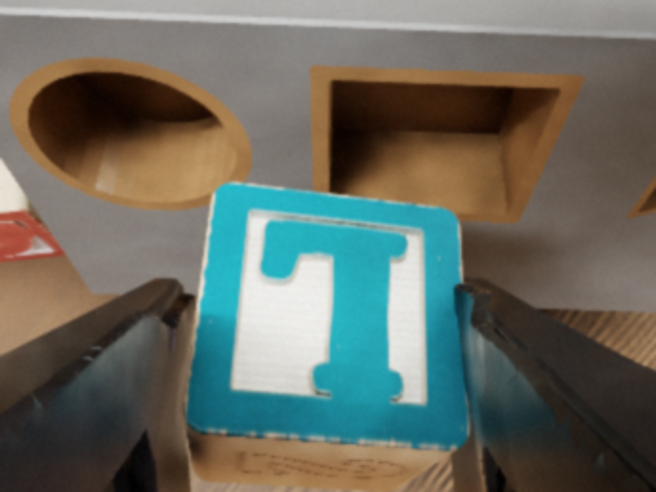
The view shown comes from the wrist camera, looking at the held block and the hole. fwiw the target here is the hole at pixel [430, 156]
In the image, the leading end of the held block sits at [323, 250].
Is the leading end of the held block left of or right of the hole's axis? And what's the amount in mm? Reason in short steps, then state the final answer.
Leading end at [323, 250], hole at [430, 156]
Gap along the axis ≈ 19.1 mm
Pushed straight in, it lands at [328, 143]
Its miss has a component of 101.9 px left
Scale that way ≈ 6.43 px/mm
Offset = 101.9 / 6.43 = 15.8 mm
=> Left, 15.8 mm
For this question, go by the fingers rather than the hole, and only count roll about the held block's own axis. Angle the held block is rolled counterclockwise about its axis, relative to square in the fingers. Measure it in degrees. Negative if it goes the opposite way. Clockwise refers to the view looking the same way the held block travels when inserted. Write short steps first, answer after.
Across its leading end, its midline runs from [216, 238] to [425, 261]
Square in the fingers, that would run from [217, 246] to [428, 253]
So it's rolled about 9° clockwise
=> -9
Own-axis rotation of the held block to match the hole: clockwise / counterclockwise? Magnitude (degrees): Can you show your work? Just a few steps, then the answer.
Across its leading end, its midline runs from [216, 238] to [425, 261]
Matched to the hole, that would run from [217, 246] to [428, 254]
So it's rolled about 8° clockwise
=> Counterclockwise, 8°
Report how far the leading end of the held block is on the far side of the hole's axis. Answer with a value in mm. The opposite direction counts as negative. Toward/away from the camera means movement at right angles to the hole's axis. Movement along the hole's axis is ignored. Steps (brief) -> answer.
Leading end at [323, 250], hole at [430, 156]
Gap along the axis ≈ 19.1 mm
Pushed straight in, it lands at [328, 143]
Its miss has a component of 13.8 px towards the camera
Scale that way ≈ 4.11 px/mm
Offset = 13.8 / 4.11 = 3.4 mm
=> -3.4
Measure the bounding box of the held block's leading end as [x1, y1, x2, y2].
[216, 177, 458, 302]
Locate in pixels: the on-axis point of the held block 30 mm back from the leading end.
[312, 465]
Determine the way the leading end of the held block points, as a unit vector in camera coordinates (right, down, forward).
[0.03, -0.90, 0.43]
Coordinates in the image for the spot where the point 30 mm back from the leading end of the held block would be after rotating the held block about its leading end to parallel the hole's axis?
[313, 464]
